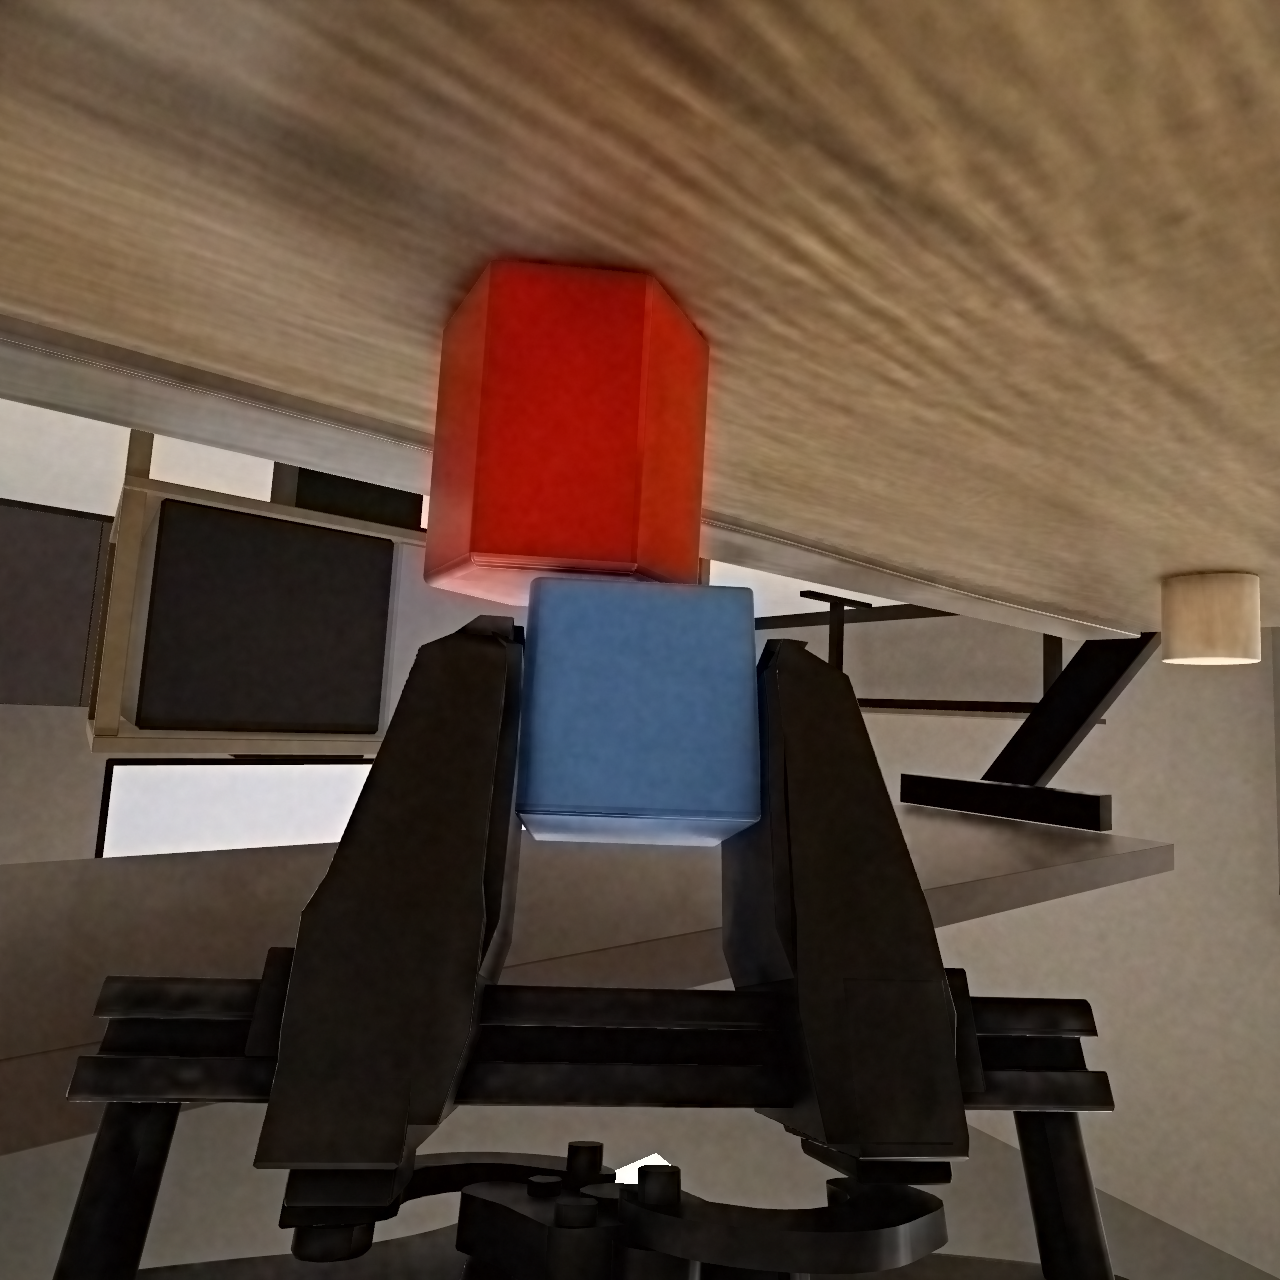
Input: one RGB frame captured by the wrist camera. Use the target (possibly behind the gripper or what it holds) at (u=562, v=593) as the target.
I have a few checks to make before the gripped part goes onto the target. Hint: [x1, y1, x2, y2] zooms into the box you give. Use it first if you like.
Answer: [260, 400, 980, 1120]
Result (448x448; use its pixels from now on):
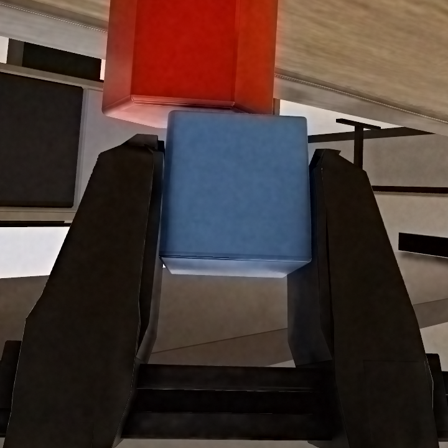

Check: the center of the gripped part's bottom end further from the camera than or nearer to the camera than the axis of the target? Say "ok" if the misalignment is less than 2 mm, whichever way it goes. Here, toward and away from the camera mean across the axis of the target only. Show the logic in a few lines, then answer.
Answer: Leading end at (233, 140), target at (188, 120)
Gap along the axis ≈ 5.2 mm
Pushed straight on, it lands at (235, 117)
Its miss has a component of 5.4 px nearer to the camera
Scale that way ≈ 0.66 px/mm
Offset = 5.4 / 0.66 = 8.2 mm
Answer: Nearer

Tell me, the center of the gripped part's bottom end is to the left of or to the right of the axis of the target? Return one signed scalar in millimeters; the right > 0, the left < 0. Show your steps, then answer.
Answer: Leading end at (233, 140), target at (188, 120)
Gap along the axis ≈ 5.2 mm
Pushed straight on, it lands at (235, 117)
Its miss has a component of 46.7 px to the right
Scale that way ≈ 4.18 px/mm
Offset = 46.7 / 4.18 = 11.2 mm
Answer: 11.2

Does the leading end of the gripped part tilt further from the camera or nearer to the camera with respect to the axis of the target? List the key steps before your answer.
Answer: If it were straight, the gripped part would be seen about 83° from end-on
It's seen about 68° from end-on
Its tail end leans 83 - 68 = 15° nearer to the camera, so its leading end points further from the camera
Answer: Further

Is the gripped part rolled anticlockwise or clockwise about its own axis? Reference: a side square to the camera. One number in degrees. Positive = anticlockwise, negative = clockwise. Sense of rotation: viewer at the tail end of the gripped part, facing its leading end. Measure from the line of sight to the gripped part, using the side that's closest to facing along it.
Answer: -3

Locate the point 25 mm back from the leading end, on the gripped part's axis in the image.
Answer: (230, 249)

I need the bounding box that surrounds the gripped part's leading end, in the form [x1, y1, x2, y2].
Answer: [167, 107, 307, 164]

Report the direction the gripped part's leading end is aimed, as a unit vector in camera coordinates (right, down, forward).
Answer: [0.03, -0.93, 0.36]

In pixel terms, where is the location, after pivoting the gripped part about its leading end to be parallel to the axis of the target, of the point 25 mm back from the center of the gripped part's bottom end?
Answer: (227, 250)
